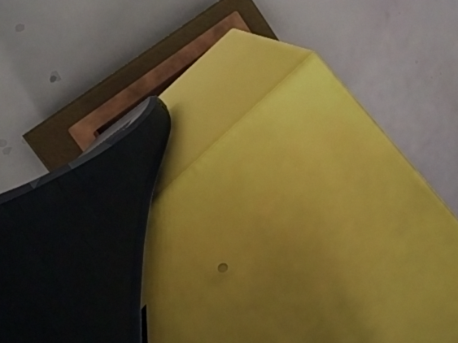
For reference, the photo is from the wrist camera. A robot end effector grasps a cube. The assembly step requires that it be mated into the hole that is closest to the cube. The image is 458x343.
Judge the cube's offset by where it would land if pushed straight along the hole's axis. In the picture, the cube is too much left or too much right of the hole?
Too much left

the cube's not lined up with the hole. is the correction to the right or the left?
to the right

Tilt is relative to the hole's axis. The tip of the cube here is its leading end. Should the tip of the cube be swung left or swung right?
It should be swung left.

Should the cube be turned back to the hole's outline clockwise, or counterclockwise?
clockwise

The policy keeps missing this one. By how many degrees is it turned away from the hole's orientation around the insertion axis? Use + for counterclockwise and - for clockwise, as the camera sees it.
8°

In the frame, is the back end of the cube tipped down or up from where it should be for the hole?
down

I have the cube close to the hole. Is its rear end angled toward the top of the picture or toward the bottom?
Bottom
